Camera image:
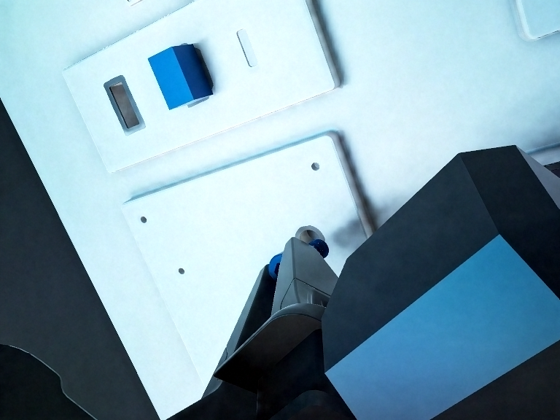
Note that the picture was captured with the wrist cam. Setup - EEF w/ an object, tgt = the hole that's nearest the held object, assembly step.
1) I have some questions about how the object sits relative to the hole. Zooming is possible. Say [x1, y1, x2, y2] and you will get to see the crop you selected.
[270, 200, 370, 300]
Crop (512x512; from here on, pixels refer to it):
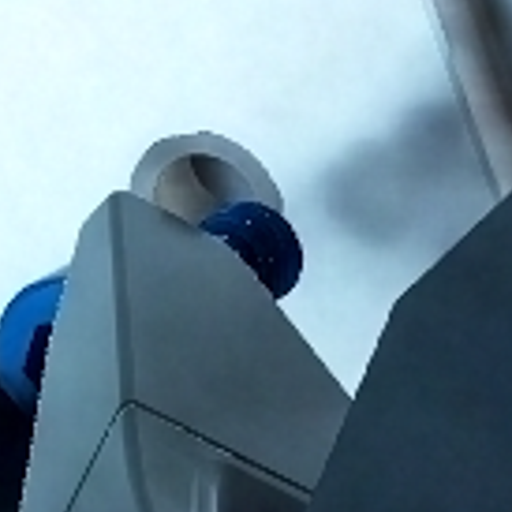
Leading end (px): [255, 251]
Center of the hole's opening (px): [204, 203]
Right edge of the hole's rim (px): [257, 211]
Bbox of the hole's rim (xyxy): [153, 154, 256, 252]
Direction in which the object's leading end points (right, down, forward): [0.52, -0.21, 0.83]
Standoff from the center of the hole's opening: 10.6 mm
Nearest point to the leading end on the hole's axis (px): [165, 256]
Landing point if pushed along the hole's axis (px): [291, 197]
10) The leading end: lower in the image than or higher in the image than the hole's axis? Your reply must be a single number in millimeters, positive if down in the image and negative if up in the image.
-1.7
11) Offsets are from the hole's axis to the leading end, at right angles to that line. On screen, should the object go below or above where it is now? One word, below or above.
below
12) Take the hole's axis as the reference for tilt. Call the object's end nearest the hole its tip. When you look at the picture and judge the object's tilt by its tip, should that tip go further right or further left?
The tip should go further left.
